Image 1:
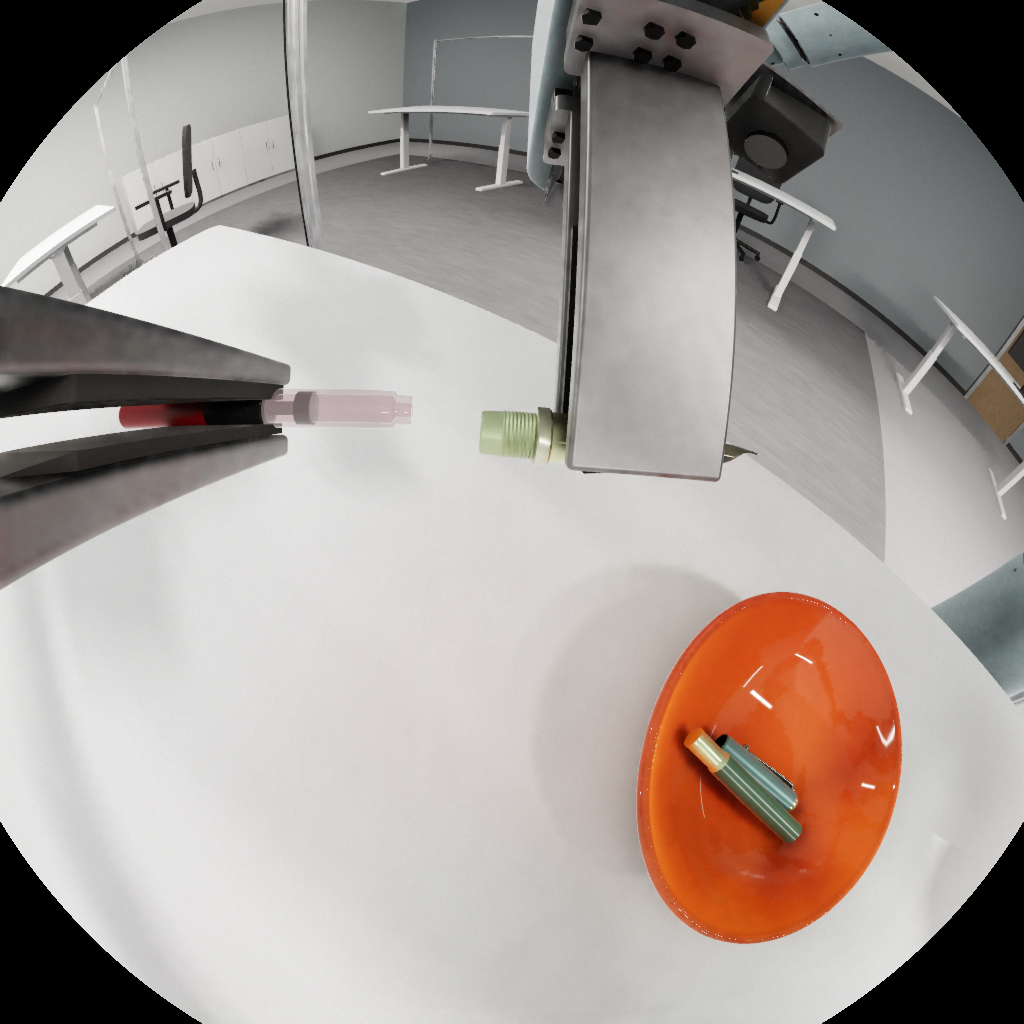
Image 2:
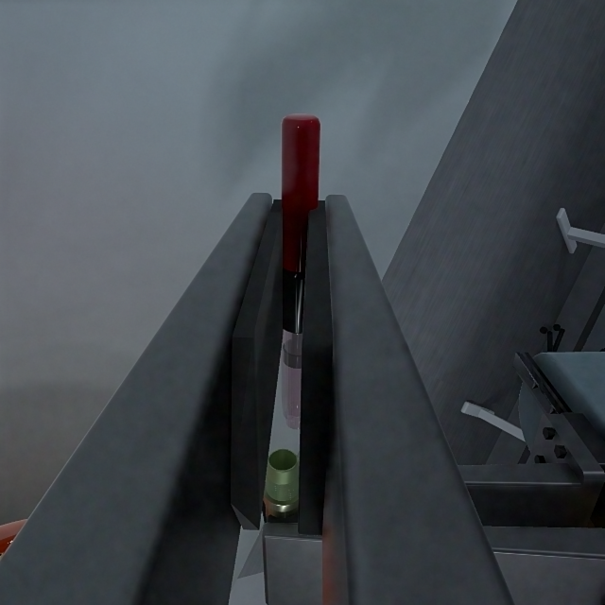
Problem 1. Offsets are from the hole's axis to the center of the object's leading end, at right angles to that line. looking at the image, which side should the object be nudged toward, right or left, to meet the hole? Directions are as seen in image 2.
left
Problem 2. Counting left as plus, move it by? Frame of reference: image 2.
3.5 mm
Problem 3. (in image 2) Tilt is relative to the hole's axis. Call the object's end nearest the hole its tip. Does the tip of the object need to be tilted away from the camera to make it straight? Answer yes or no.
no
